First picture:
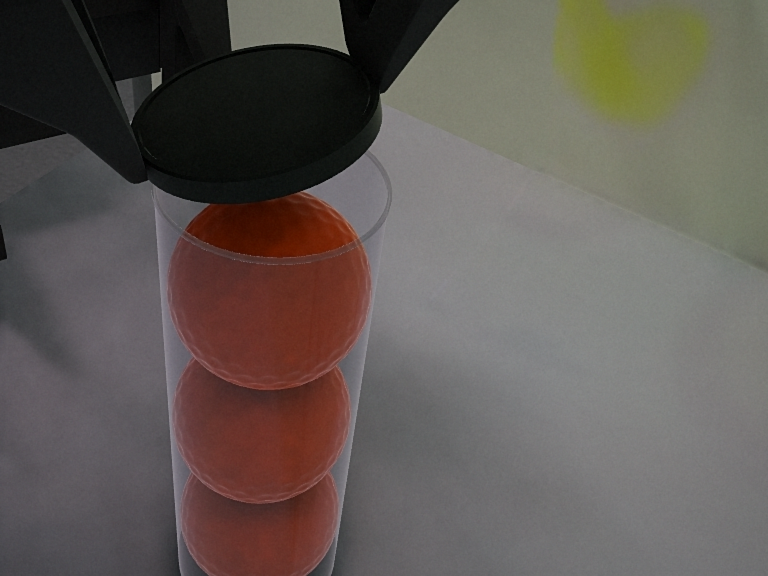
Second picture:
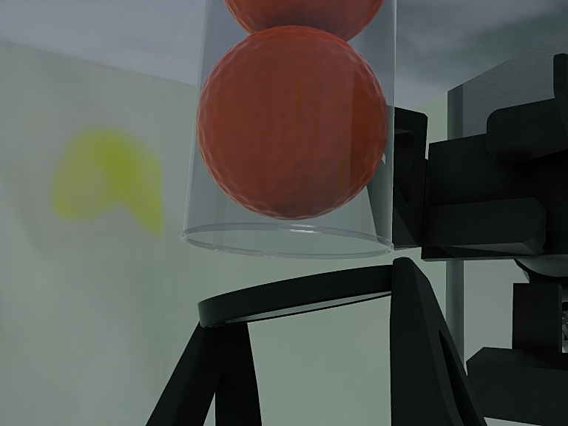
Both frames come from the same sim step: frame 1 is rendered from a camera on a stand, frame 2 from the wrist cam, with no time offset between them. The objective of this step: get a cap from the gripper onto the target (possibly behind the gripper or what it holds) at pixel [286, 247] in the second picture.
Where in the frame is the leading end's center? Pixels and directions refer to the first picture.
[259, 127]
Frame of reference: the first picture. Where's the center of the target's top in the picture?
[273, 180]
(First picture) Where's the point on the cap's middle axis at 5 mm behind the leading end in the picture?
[254, 105]
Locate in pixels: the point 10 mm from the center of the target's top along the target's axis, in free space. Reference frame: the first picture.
[275, 137]
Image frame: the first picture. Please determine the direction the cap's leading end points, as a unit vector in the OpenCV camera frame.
[0.12, 0.73, 0.68]
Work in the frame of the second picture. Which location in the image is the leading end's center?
[302, 286]
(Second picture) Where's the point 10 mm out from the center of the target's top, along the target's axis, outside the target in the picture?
[284, 293]
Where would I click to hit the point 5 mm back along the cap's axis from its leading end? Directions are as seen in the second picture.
[306, 308]
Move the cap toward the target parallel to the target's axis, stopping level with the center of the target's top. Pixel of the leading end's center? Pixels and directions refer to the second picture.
[303, 250]
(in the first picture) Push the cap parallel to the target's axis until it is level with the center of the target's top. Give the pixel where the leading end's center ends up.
[258, 162]
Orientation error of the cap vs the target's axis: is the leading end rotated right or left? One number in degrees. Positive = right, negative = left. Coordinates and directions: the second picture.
-13.3
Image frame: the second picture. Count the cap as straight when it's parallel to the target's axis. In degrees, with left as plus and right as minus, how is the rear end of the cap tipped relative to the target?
-13.3°
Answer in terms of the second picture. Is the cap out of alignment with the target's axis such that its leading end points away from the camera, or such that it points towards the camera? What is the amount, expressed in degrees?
Away, 1.4 deg
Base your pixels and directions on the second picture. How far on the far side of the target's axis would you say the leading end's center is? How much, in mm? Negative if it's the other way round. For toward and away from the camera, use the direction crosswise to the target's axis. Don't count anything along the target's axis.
5.2
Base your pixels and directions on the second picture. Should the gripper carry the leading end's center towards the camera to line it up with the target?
Yes
